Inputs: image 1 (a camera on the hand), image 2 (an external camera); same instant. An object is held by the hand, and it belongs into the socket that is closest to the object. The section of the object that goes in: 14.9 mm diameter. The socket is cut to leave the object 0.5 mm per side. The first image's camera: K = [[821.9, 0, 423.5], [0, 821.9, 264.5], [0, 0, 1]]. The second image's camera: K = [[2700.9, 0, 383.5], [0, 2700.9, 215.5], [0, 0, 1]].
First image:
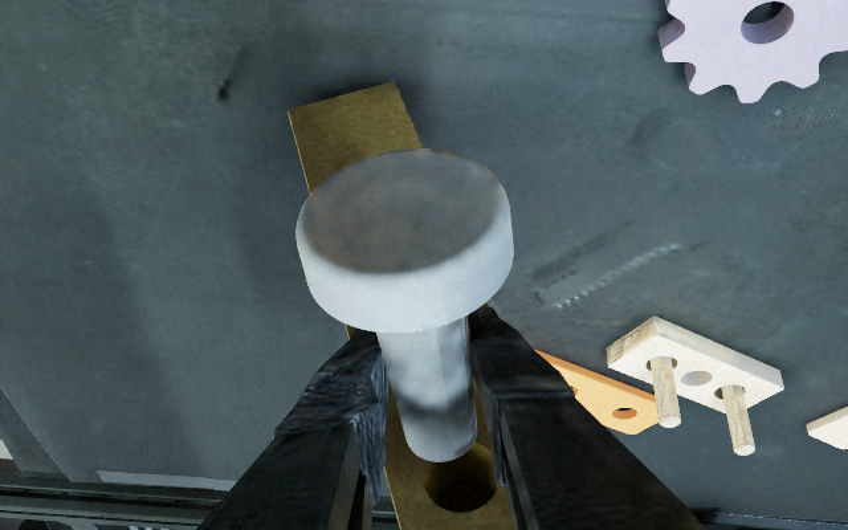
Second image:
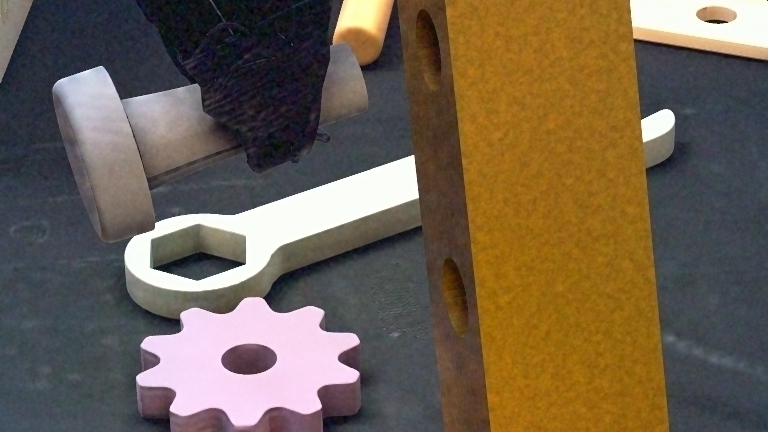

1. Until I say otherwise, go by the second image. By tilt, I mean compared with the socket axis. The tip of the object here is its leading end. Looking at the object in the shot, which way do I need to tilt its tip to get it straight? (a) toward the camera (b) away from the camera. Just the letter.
b

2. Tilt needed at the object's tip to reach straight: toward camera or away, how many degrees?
Away, 3°

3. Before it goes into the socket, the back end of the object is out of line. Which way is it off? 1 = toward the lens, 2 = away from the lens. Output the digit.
2

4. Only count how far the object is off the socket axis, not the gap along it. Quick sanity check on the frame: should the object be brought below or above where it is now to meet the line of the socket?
Above

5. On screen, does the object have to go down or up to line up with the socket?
Up

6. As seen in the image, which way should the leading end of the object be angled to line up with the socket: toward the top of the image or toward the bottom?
bottom

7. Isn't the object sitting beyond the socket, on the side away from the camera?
No

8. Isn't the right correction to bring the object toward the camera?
No

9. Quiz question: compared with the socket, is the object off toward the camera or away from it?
Toward it
